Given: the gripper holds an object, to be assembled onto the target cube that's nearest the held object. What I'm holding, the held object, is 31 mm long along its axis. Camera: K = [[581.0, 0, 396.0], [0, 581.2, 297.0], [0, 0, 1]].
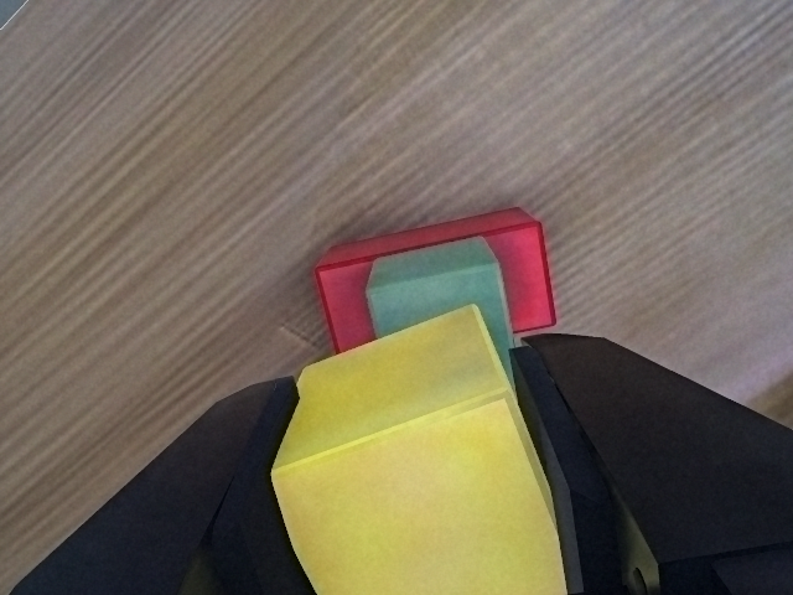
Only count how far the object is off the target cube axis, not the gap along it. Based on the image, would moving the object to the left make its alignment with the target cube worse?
Yes

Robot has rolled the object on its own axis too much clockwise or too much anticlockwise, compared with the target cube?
anticlockwise

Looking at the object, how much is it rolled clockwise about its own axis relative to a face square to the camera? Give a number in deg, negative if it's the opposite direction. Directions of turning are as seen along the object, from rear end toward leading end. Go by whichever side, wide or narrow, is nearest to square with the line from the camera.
-18

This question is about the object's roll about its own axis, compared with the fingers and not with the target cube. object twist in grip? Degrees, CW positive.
-10°

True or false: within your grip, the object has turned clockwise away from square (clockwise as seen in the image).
False

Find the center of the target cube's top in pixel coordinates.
[444, 339]

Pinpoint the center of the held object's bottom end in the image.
[421, 413]

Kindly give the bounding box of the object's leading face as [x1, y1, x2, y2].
[301, 300, 535, 513]

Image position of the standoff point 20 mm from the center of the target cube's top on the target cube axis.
[450, 378]

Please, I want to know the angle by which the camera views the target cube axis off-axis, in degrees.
21 degrees

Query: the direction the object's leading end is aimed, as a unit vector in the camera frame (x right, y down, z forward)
[0.01, -0.28, 0.96]

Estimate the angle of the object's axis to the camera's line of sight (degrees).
27 degrees

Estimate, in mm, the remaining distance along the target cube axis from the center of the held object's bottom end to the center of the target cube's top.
33.4 mm

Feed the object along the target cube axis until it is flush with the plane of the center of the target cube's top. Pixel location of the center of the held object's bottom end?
[419, 339]

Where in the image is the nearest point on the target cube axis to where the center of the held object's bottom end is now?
[455, 413]

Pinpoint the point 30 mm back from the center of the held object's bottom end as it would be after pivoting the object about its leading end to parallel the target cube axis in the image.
[424, 542]

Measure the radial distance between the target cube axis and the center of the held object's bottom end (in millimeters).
5.4 mm

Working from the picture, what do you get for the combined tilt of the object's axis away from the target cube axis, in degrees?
1 degree
